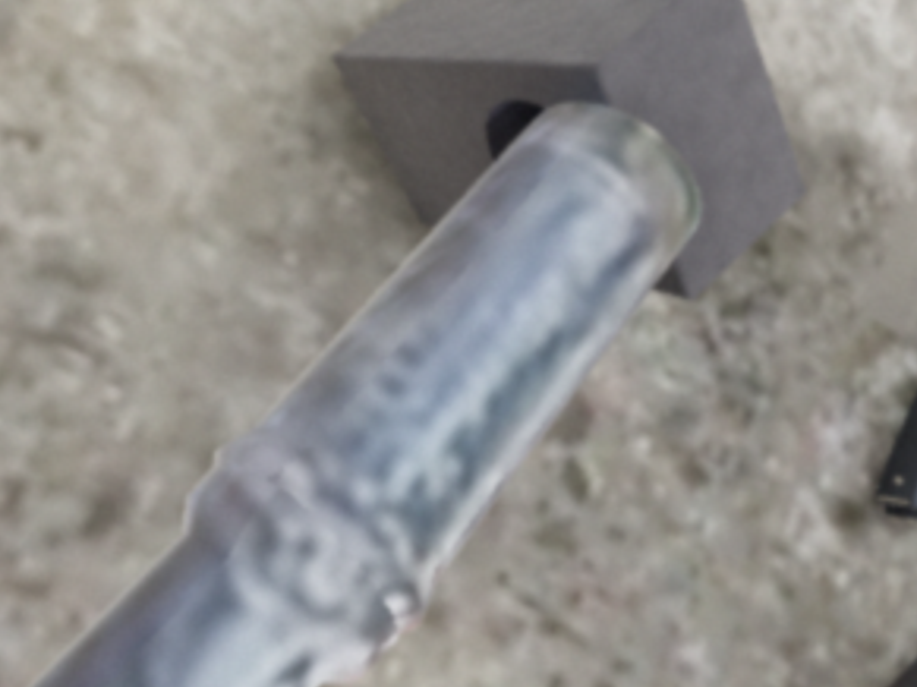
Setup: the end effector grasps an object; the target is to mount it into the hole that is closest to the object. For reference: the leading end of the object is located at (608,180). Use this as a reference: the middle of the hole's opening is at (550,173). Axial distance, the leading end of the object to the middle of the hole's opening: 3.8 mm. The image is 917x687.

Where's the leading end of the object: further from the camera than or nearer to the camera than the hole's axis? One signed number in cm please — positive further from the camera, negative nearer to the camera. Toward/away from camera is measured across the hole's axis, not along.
-1.87
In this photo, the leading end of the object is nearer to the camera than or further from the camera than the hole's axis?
Nearer
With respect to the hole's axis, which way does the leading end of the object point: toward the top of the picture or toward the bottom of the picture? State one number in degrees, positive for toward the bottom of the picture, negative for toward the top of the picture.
-7.8
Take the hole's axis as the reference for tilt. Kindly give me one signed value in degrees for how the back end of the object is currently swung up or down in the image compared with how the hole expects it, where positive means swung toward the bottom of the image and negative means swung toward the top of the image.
+7.8°
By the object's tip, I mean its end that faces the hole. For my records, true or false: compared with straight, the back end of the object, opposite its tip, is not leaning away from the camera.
True
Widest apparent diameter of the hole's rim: 177 px
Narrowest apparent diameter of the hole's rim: 89 px
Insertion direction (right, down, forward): [0.75, -0.60, 0.29]
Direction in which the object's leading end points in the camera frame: [0.62, -0.65, 0.44]
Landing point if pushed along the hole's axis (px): (624,166)
